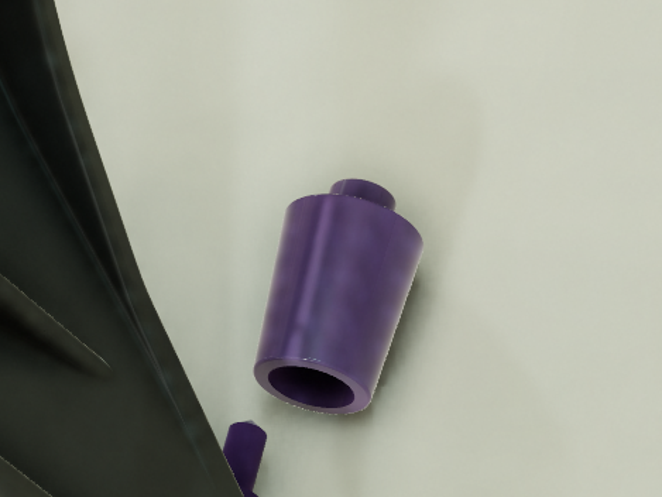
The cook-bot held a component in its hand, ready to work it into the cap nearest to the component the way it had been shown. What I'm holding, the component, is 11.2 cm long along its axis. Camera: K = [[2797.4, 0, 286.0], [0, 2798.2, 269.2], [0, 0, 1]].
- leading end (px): (251, 419)
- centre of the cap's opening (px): (311, 387)
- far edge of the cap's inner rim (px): (306, 404)
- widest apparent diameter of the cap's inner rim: 89 px
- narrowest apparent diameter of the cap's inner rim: 36 px
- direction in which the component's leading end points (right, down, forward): [0.22, -0.80, 0.55]
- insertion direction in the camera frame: [0.25, -0.87, 0.44]
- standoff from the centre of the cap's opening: 4 mm
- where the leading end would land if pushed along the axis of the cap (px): (260, 388)
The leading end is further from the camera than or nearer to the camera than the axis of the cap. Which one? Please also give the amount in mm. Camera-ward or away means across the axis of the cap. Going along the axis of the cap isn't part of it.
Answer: 5 mm further
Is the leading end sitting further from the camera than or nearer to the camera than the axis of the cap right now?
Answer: further
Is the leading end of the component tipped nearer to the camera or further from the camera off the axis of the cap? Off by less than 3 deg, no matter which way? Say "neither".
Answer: further
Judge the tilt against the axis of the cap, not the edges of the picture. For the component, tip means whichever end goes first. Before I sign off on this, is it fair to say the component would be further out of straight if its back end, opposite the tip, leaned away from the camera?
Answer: No
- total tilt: 8 deg
